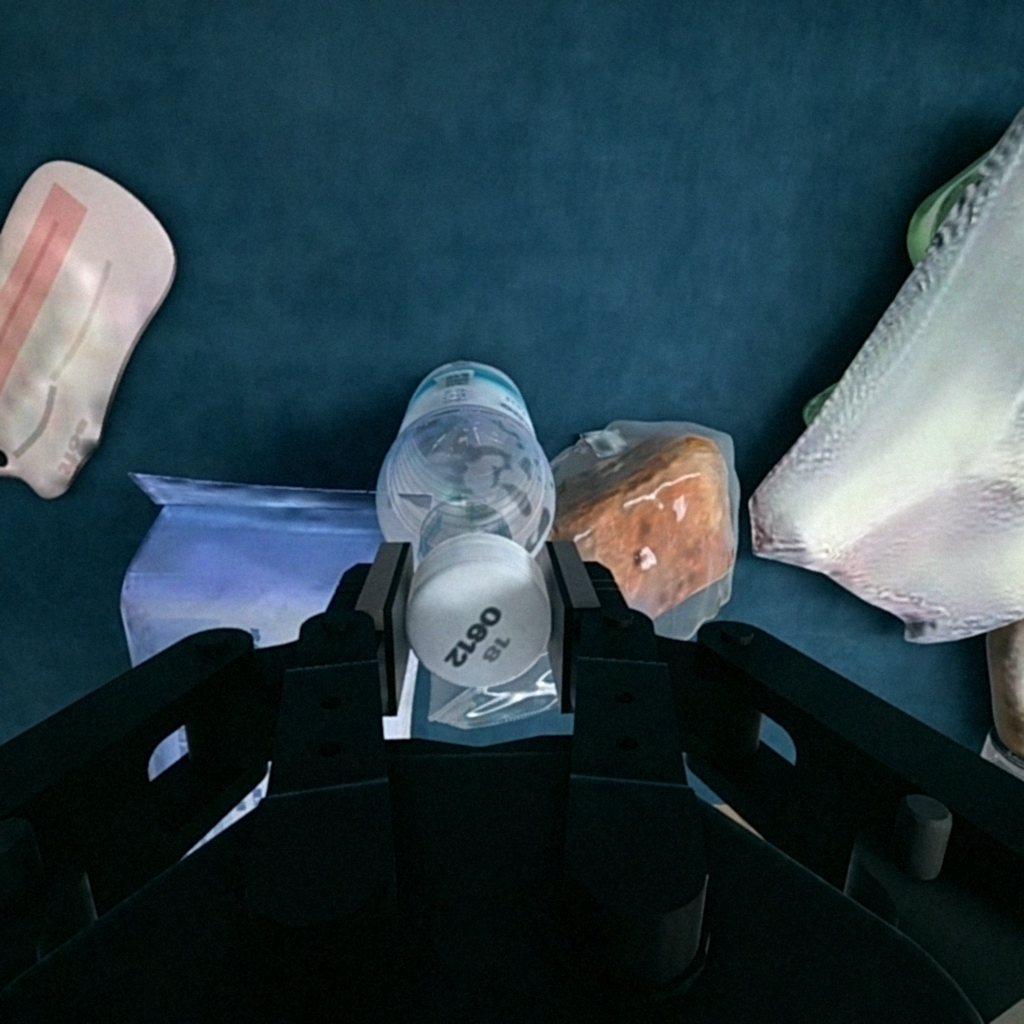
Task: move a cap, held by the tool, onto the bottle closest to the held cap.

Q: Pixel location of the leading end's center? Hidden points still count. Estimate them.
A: (478, 592)

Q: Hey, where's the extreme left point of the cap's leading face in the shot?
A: (411, 592)

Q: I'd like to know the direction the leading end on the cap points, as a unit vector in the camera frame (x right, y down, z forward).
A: [-0.05, -0.36, 0.93]

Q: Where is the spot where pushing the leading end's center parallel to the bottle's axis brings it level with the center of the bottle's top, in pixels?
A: (477, 549)

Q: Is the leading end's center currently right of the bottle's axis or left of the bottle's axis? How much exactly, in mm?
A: 3.1 mm right

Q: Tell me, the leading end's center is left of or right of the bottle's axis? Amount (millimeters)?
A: 3.1 mm right

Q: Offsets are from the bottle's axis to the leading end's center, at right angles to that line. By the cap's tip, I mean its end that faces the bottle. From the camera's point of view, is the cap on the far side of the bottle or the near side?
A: The near side

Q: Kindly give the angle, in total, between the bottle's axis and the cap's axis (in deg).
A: 1
